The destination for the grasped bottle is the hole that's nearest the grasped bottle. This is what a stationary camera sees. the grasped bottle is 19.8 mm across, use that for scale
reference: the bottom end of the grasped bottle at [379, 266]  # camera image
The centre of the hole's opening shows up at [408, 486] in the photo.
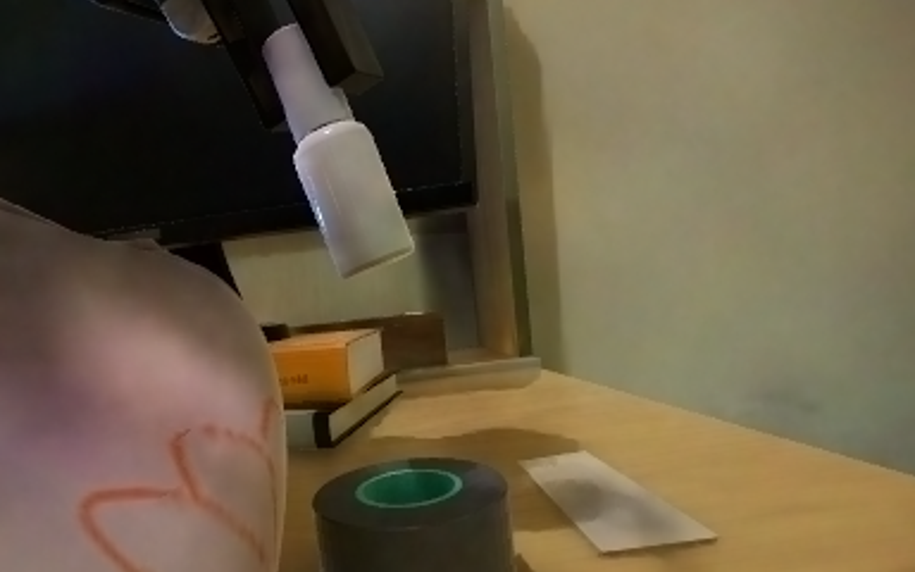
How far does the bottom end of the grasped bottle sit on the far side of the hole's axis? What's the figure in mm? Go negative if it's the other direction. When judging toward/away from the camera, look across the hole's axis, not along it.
-9

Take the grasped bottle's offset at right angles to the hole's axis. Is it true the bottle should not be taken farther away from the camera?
No

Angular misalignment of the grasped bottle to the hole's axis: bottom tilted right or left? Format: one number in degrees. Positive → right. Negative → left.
15

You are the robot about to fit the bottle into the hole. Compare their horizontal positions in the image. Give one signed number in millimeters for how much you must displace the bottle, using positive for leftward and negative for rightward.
-1 mm

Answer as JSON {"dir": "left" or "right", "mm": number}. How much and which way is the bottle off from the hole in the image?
{"dir": "left", "mm": 1}

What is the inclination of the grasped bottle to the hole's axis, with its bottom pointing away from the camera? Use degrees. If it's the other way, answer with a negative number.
2
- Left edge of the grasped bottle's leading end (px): [342, 281]
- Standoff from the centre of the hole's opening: 60 mm
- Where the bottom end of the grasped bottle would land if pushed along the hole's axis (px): [405, 498]
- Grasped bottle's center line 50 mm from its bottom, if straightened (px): [355, 56]
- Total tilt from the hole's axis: 16°
